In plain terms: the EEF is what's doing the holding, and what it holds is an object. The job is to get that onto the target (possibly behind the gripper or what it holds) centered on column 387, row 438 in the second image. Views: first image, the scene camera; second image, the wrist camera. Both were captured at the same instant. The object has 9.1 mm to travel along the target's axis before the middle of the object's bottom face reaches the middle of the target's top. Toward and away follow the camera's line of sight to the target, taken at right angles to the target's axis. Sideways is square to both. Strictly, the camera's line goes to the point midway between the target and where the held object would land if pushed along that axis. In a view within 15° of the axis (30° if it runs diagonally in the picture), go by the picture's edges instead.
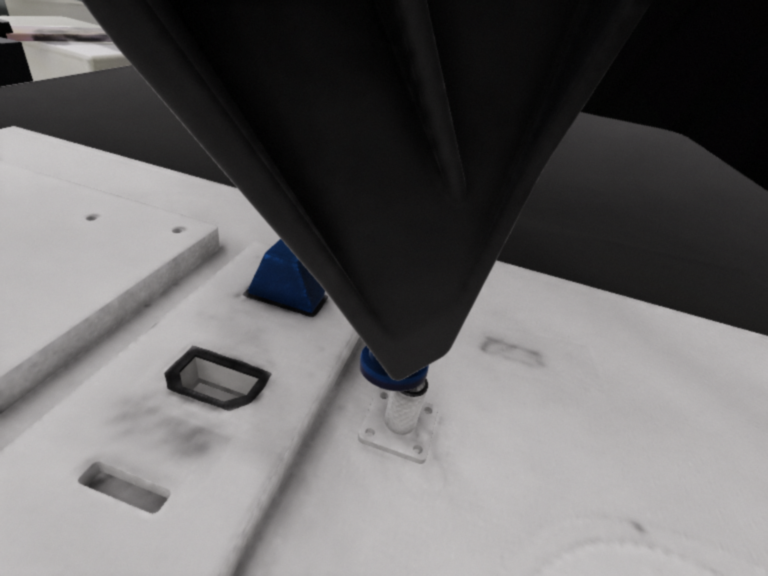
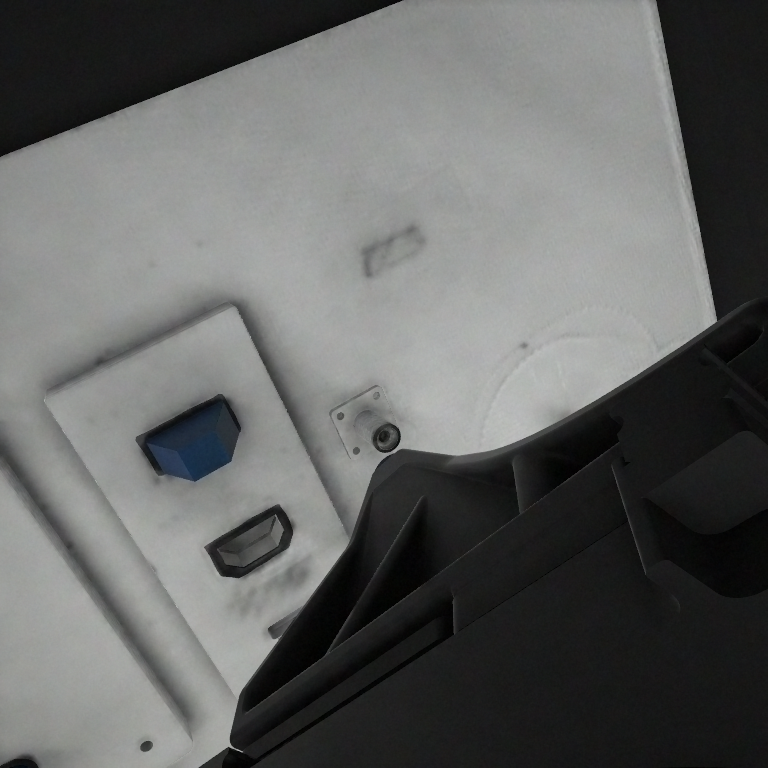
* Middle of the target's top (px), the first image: (411, 381)
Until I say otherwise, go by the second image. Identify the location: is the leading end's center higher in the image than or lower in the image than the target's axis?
Lower
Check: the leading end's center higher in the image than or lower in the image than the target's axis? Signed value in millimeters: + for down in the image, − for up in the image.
6.7
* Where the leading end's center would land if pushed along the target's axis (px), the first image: (386, 397)
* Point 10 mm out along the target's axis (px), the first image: (419, 350)
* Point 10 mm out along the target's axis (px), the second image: (403, 450)
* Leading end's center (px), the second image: (398, 478)
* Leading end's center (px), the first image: (393, 369)
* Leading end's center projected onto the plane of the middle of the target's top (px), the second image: (384, 466)
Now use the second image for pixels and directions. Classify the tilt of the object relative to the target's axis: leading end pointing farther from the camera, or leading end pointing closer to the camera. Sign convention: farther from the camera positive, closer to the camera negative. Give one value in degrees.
8
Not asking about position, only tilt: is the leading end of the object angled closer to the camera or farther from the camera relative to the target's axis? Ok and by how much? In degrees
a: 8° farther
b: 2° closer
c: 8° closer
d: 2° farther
a
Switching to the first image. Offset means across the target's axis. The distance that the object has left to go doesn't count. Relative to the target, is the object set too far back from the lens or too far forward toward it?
Too far forward toward the lens, 6.8 mm.
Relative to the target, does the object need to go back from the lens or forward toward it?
Back from the lens, 6.8 mm.
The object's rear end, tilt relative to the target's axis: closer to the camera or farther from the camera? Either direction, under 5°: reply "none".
Farther
